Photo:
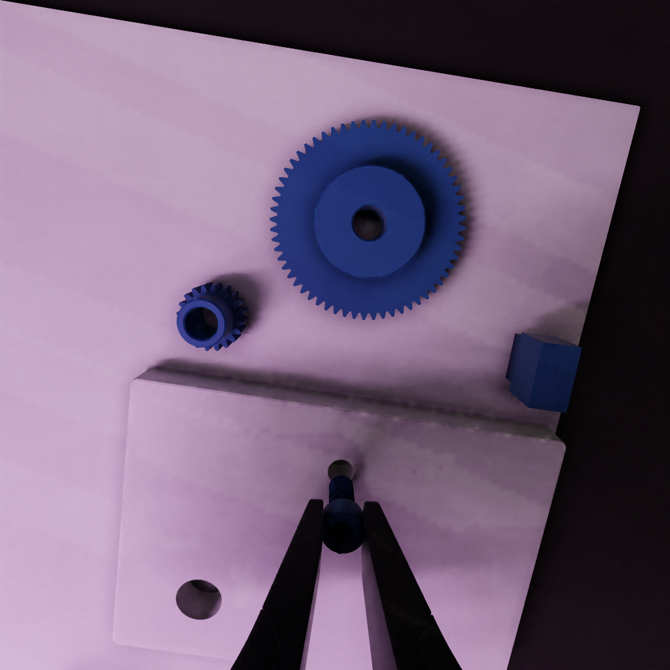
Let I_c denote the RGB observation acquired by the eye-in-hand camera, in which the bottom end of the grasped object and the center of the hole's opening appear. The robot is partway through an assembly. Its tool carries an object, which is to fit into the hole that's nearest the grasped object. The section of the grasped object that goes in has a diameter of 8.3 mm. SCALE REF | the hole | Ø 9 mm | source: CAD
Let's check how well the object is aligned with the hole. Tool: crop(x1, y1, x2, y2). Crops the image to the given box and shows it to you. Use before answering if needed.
crop(290, 440, 410, 560)
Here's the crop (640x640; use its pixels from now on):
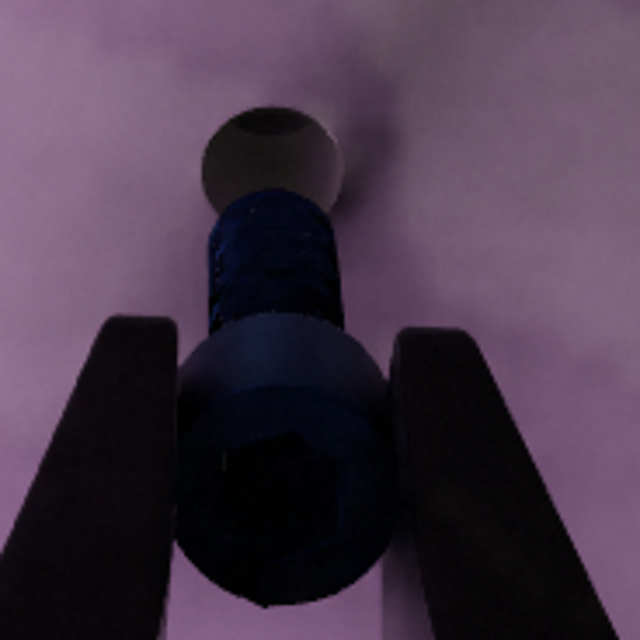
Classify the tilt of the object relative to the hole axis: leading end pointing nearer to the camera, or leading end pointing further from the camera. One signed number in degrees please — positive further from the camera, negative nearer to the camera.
3
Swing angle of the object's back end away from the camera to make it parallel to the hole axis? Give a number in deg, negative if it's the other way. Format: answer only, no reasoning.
3
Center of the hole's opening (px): (272, 172)
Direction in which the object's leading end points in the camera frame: [0.00, -0.14, 0.99]
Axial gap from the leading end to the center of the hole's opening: 4 mm
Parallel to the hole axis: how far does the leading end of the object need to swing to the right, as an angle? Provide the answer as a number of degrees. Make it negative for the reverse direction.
1
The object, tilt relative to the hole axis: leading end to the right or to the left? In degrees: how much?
1° left
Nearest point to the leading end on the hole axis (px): (272, 202)
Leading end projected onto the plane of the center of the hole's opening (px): (271, 214)
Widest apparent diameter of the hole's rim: 138 px
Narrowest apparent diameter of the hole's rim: 126 px
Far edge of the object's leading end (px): (272, 307)
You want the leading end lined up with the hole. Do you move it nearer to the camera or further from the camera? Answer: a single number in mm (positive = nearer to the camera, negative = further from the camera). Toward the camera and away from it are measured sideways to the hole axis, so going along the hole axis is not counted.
3
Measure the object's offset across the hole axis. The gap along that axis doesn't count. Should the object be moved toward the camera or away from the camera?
toward the camera
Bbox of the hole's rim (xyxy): [202, 108, 341, 235]
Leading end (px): (271, 245)
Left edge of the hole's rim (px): (202, 173)
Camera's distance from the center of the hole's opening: 17.0 cm
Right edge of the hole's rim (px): (341, 172)
